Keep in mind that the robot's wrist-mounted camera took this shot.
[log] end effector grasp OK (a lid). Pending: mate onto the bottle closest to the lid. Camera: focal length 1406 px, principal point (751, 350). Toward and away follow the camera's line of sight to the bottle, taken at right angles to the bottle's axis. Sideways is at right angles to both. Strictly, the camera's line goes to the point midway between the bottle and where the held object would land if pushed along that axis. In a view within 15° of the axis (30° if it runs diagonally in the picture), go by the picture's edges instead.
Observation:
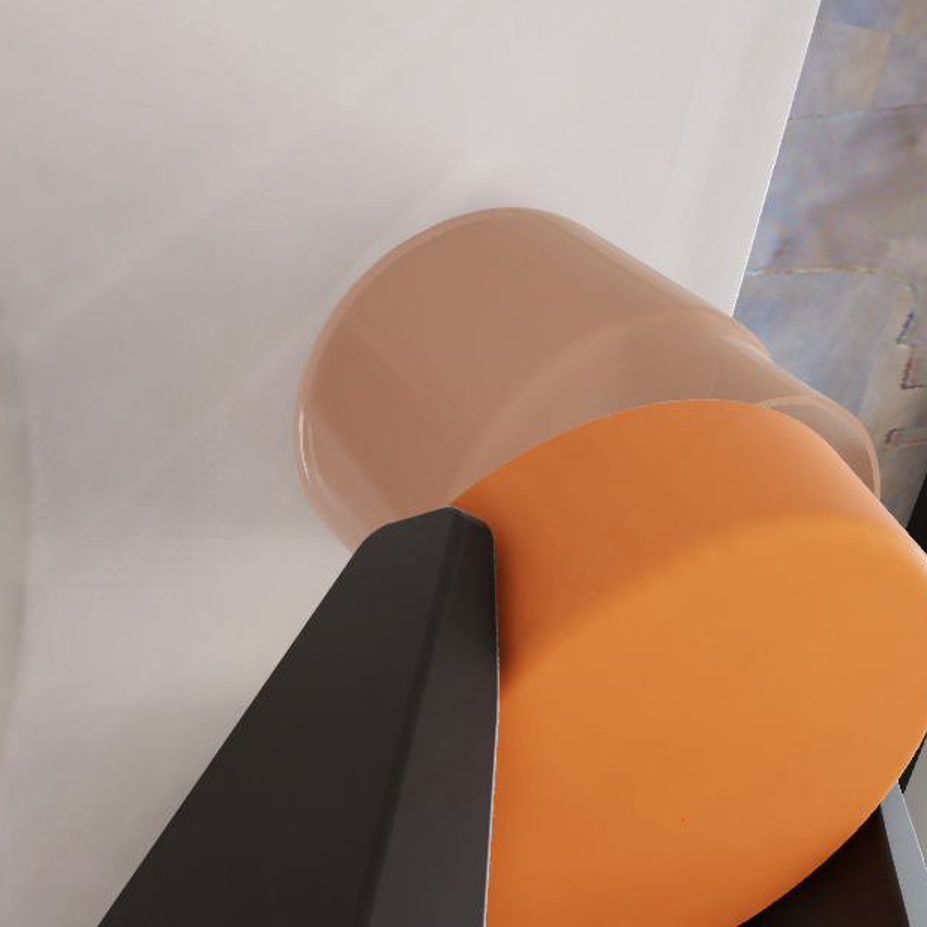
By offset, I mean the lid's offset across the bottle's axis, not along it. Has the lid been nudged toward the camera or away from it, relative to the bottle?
Toward it
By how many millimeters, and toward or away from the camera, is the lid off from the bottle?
19 mm toward the camera.
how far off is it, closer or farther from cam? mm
closer, 19 mm
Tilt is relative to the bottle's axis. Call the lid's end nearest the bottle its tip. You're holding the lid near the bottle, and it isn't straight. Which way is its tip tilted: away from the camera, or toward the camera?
away
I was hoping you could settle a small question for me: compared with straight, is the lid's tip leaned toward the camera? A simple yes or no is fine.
No
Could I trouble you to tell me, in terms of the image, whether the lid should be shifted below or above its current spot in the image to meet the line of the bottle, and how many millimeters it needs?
Above, 11 mm
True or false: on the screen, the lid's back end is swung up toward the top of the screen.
False
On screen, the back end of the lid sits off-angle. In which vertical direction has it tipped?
Down
